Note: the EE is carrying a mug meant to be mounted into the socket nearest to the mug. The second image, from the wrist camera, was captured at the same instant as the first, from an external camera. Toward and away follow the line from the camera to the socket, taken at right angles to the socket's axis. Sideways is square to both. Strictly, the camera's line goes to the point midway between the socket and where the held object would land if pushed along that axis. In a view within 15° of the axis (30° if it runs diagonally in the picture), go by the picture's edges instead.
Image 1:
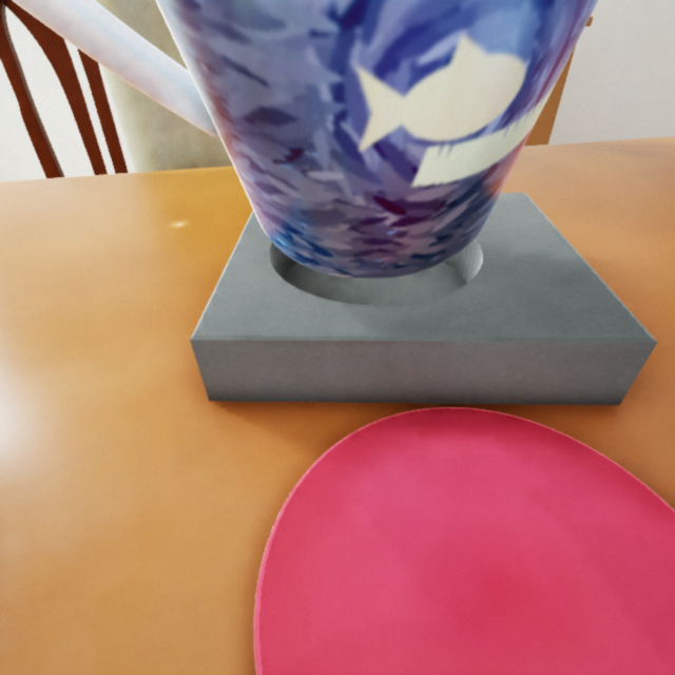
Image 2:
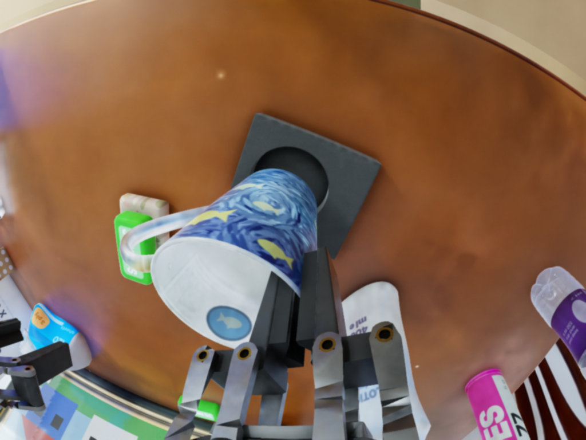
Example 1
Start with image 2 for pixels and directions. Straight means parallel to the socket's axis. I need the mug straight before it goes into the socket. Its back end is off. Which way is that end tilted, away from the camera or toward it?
Away from the camera.
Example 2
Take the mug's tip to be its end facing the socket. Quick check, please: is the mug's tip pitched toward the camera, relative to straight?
Yes
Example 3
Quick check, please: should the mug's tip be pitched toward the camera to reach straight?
No
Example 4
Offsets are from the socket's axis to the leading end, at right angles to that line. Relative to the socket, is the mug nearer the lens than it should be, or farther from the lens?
Farther
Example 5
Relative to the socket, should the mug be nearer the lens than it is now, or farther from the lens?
Nearer
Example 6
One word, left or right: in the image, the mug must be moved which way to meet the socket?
right
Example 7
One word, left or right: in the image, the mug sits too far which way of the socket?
left
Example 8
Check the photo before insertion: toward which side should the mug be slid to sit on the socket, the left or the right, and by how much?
The right, 1.1 mm
